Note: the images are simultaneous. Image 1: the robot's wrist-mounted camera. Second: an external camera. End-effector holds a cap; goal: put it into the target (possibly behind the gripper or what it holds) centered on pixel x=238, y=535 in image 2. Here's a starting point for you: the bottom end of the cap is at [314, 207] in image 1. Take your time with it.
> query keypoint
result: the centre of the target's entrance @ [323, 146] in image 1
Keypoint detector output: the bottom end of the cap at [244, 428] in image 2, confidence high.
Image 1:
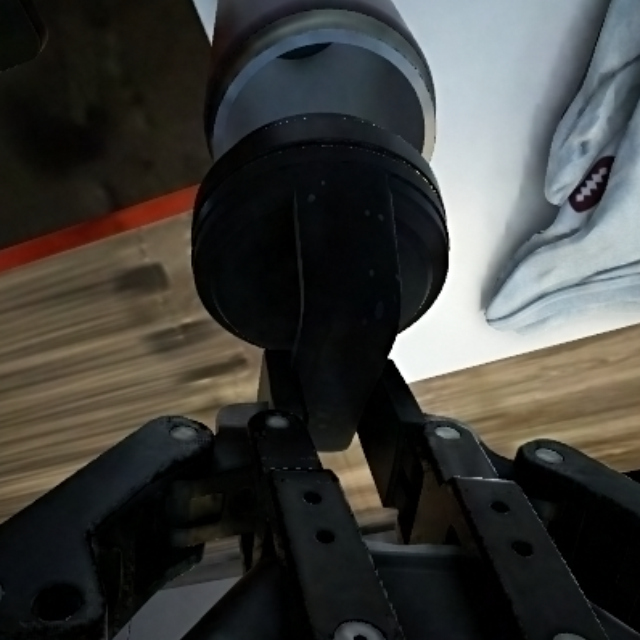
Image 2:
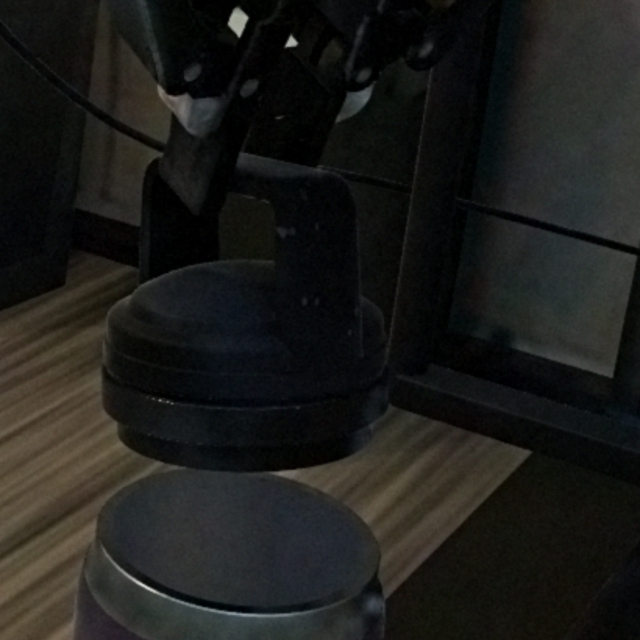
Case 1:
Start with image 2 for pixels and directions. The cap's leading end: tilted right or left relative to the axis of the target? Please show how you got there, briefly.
Leading end at [244, 428]
50 mm back along its center line: [244, 249]
If it were straight, that would be at [264, 258]
The difference has a component of 21.5 px left
At about 3.81 px/mm, that's 21.5 / 3.81 = 5.6 mm
Its tail end leans asin(5.6 / 50) = 6° that way, so its leading end points right
=> right
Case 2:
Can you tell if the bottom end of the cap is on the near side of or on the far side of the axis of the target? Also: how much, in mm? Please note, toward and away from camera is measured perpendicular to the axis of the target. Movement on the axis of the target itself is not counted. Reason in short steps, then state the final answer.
Image 2: leading end at [244, 428], target at [238, 535]
Image 1: leading end at [314, 207], target at [323, 146]
Let g be the gap along the axis, d the offset away from image 2's camera, and s the offset to the right in image 2
s ≈ -1.9 mm
In image 2 it looks 28.6 mm out along the axis: 0.86 g + 0.5 d = 28.6
In image 1 it looks -6.5 mm across the axis (right is positive): -0.85 d - 0.52 s = -6.5
Solving: g = 28.1 mm, d = 8.8 mm
=> far side, 8.8 mm
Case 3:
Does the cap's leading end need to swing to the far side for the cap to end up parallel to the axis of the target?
yes
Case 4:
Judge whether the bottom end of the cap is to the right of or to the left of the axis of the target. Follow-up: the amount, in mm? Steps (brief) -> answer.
Leading end at [244, 428], target at [238, 535]
Gap along the axis ≈ 28.1 mm
Pushed straight in, it lands at [233, 518]
Its miss has a component of 6.8 px left
Scale that way ≈ 3.64 px/mm
Offset = 6.8 / 3.64 = 1.9 mm
=> left, 1.9 mm
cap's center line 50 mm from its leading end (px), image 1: [323, 327]
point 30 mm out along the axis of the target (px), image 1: [331, 189]
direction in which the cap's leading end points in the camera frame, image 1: [0.01, -0.77, 0.64]
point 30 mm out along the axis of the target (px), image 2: [250, 437]
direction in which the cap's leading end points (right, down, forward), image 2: [0.01, 0.97, 0.24]
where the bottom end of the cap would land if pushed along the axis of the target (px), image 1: [308, 166]
